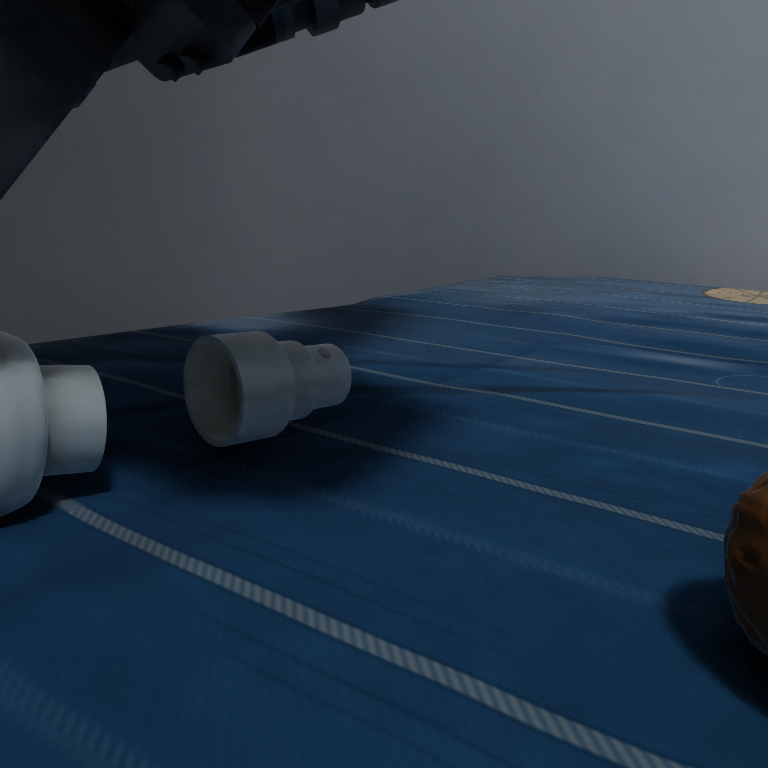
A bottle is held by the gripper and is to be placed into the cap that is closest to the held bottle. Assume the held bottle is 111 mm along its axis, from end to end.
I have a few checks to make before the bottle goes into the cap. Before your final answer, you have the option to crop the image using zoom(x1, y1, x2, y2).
zoom(0, 210, 360, 570)
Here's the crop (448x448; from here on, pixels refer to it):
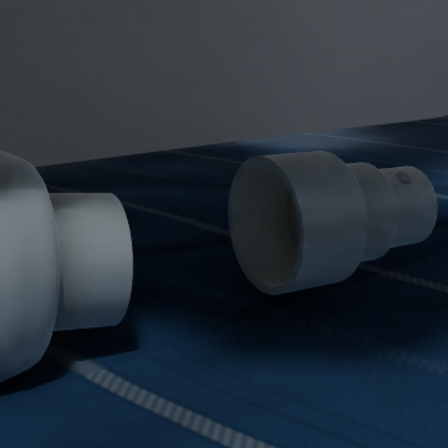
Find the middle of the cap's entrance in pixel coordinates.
[264, 225]
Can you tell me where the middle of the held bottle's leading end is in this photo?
[110, 259]
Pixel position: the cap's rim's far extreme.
[233, 230]
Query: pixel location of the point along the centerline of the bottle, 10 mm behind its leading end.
[41, 262]
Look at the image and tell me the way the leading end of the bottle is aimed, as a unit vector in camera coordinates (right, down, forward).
[0.78, -0.02, 0.63]
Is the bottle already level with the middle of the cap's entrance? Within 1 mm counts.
No
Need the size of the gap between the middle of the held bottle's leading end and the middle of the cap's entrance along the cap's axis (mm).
27.5 mm
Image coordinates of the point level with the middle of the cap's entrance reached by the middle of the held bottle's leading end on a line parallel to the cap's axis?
[265, 235]
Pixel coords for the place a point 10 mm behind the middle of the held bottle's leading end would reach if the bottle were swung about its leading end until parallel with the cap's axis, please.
[43, 269]
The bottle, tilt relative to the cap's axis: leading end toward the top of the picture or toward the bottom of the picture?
Down
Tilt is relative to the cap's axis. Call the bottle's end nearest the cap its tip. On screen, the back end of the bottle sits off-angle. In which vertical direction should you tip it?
Down
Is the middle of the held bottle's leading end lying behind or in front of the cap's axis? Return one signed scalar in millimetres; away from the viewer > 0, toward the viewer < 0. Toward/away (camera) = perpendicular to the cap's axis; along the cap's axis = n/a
0.2
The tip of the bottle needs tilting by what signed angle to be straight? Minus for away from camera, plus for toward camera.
-4°
